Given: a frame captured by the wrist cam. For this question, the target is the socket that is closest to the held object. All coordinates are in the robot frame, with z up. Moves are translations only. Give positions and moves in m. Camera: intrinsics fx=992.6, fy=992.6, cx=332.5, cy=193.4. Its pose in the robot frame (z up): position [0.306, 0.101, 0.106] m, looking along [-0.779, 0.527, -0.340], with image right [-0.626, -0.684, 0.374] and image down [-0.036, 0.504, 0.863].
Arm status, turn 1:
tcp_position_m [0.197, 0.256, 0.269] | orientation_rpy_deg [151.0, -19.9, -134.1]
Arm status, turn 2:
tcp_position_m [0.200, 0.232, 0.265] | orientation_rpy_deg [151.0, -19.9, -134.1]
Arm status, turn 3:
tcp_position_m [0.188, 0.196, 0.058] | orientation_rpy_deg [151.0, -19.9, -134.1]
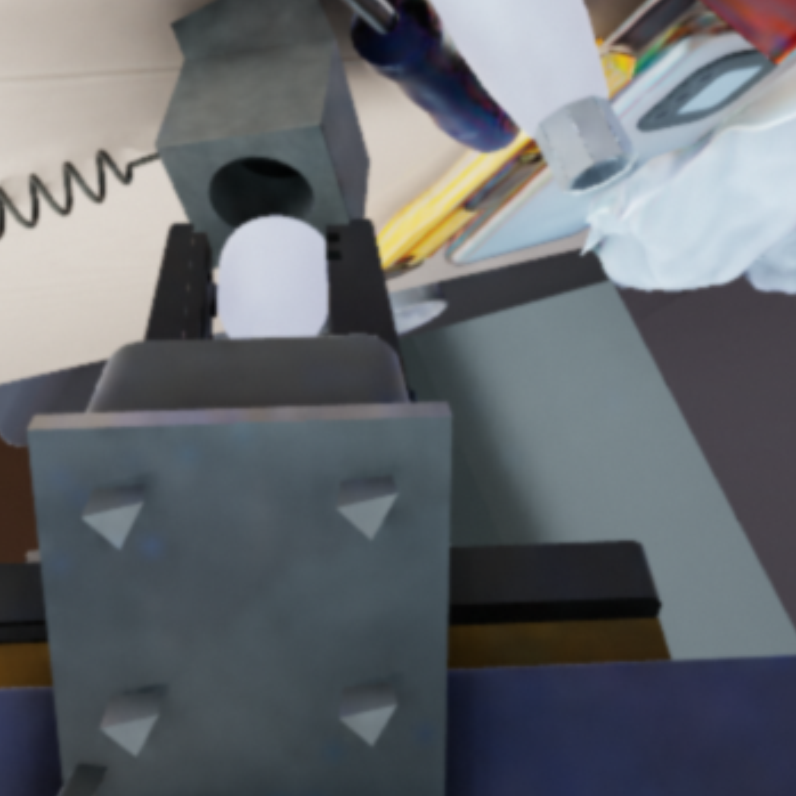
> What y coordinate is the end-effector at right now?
0.196

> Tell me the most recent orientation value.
[151.0, -19.9, -134.1]

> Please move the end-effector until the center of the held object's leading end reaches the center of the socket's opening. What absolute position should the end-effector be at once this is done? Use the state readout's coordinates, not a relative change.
[0.179, 0.201, 0.043]
